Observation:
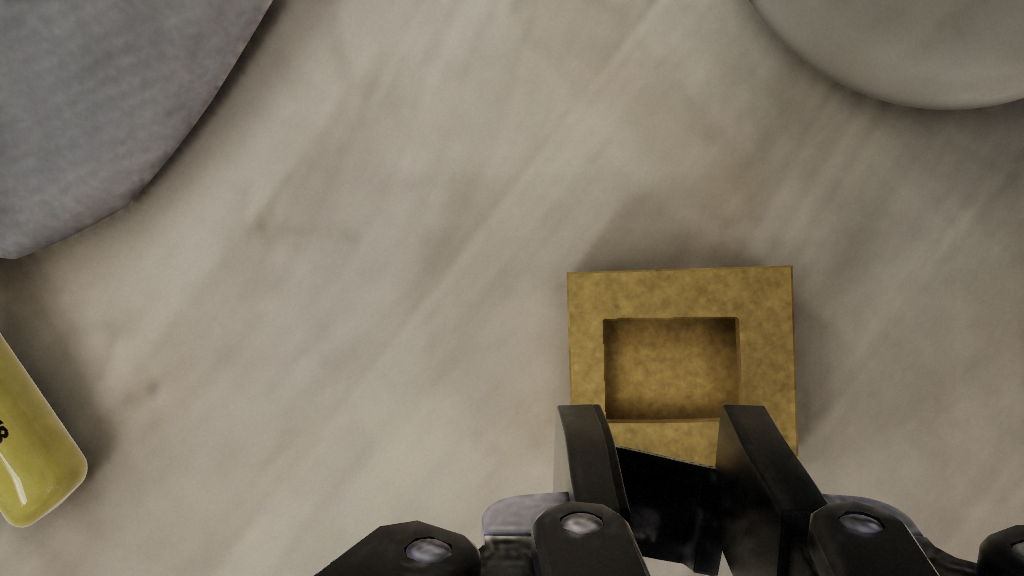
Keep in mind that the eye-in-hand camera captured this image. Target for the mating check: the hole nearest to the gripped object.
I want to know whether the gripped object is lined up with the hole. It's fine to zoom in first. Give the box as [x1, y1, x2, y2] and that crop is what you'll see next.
[420, 126, 870, 576]
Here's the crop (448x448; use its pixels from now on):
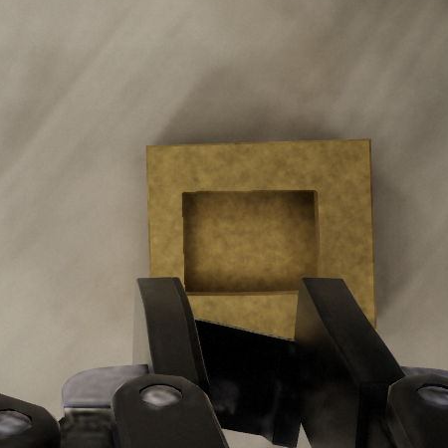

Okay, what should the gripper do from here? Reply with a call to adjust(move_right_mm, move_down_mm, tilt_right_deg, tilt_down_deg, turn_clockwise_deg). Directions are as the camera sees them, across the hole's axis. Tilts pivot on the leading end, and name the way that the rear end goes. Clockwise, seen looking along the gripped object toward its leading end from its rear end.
adjust(6.6, -19.7, -7, 1, -13)

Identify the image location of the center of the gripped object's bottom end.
(224, 375)

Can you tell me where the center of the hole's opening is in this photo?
(251, 242)

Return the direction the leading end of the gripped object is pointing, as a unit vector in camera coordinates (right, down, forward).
[-0.04, 0.02, 1.00]

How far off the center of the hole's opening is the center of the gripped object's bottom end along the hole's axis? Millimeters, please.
Unclear when looking along the axis: probably 24 to 45 mm. A side view would settle it.

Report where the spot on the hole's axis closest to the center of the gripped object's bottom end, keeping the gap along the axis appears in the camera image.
(264, 257)

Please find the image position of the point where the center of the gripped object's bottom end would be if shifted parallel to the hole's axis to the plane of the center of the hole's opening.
(217, 343)
